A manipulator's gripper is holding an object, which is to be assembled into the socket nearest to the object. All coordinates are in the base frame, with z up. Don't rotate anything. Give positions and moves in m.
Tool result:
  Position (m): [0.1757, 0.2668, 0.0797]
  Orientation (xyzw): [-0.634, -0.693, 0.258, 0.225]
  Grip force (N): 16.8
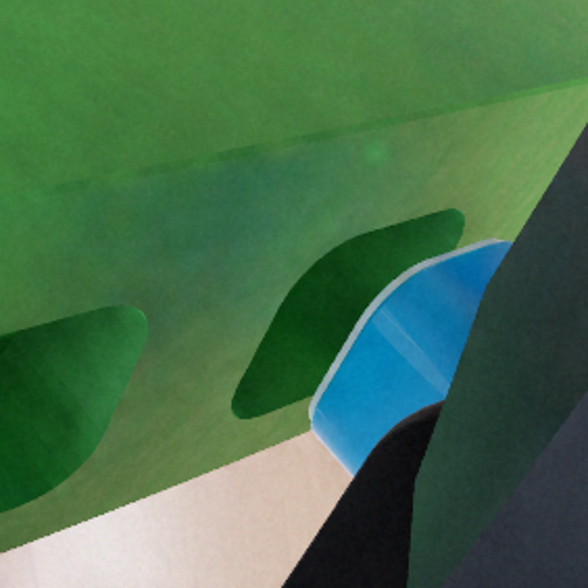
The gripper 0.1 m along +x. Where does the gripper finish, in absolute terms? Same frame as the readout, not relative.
[0.2757, 0.2668, 0.0797]
